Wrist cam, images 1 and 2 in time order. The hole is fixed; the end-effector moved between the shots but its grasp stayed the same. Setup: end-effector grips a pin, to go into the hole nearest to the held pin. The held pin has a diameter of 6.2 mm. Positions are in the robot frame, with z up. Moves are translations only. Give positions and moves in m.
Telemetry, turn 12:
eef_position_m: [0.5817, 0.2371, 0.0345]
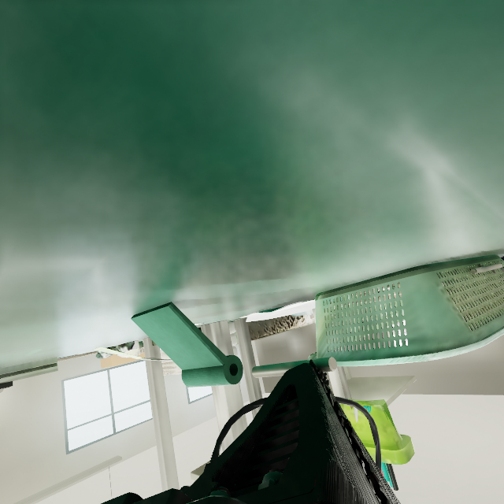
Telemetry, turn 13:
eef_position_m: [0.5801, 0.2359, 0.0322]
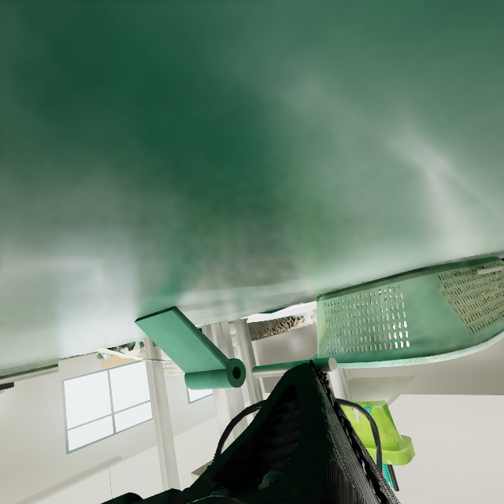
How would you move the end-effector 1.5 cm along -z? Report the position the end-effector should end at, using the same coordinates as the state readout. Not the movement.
[0.5801, 0.2359, 0.0172]
